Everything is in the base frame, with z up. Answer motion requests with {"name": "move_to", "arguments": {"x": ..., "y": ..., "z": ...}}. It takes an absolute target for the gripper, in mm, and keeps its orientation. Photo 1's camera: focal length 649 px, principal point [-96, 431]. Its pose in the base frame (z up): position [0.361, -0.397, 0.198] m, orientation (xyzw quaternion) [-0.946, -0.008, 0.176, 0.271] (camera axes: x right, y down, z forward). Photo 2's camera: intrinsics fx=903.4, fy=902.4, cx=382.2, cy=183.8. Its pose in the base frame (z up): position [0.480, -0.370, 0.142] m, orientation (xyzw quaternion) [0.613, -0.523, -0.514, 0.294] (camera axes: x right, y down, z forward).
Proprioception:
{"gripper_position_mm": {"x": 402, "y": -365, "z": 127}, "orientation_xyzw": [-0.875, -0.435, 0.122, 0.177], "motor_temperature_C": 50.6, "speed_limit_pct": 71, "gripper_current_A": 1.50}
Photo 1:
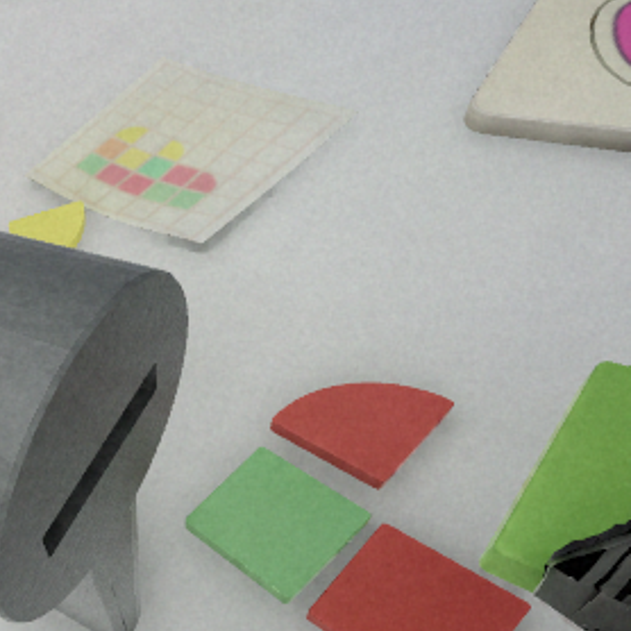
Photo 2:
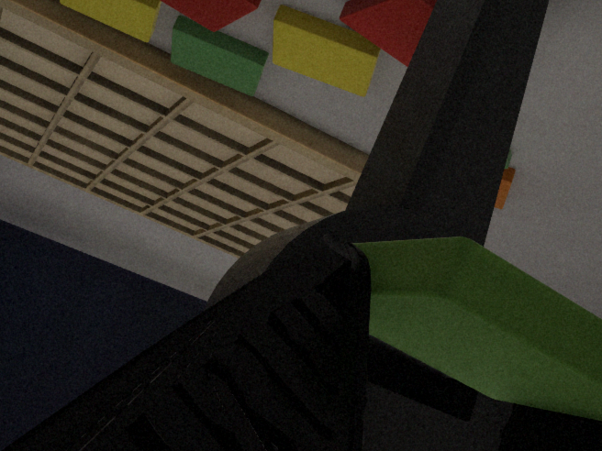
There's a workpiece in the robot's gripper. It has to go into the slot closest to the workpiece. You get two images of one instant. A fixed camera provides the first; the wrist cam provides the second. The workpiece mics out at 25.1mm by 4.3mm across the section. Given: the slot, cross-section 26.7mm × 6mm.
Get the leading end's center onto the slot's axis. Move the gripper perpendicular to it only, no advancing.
{"name": "move_to", "arguments": {"x": 393, "y": -380, "z": 126}}
